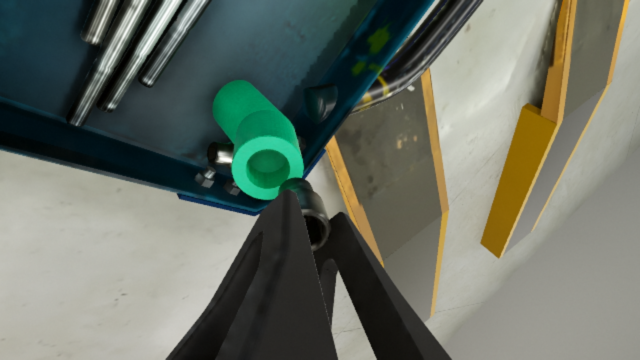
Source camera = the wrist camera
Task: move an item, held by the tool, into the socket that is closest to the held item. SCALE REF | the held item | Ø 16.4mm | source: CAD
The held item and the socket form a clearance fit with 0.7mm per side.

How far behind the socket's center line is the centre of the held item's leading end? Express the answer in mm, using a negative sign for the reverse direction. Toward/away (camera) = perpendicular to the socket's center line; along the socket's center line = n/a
1
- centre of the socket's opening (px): x=268, y=169
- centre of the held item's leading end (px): x=295, y=192
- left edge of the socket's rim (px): x=245, y=172
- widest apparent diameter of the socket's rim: 45 px
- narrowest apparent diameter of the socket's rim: 40 px
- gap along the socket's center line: 20 mm
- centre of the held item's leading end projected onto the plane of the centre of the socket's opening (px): x=290, y=168
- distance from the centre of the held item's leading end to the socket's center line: 9 mm
